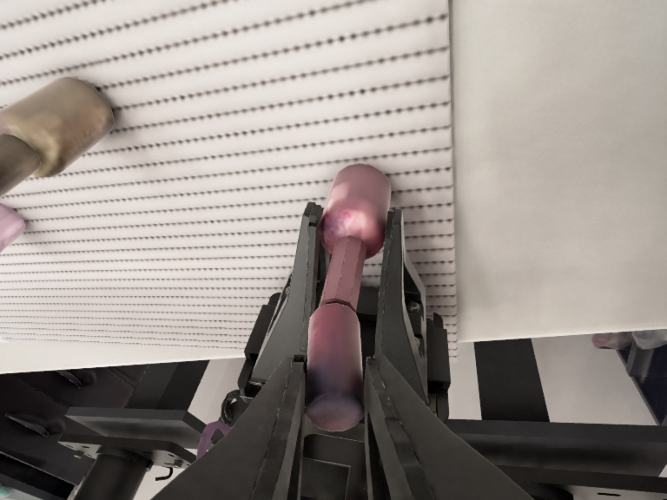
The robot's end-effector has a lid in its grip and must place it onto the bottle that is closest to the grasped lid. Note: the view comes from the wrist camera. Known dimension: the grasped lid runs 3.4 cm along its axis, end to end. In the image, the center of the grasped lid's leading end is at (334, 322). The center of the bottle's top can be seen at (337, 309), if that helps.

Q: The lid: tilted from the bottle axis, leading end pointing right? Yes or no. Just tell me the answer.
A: no
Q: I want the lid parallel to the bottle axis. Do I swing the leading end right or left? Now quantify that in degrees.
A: right, 8°
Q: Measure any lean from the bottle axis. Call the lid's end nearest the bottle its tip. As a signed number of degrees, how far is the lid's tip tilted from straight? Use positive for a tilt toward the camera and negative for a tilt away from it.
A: -19°
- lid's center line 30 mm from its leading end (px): (334, 401)
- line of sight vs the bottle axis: 55°
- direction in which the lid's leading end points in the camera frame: [0.00, -0.47, 0.88]
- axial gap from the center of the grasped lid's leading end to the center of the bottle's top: 5.3 mm
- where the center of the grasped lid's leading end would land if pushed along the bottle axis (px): (336, 309)
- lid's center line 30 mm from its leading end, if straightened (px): (314, 419)
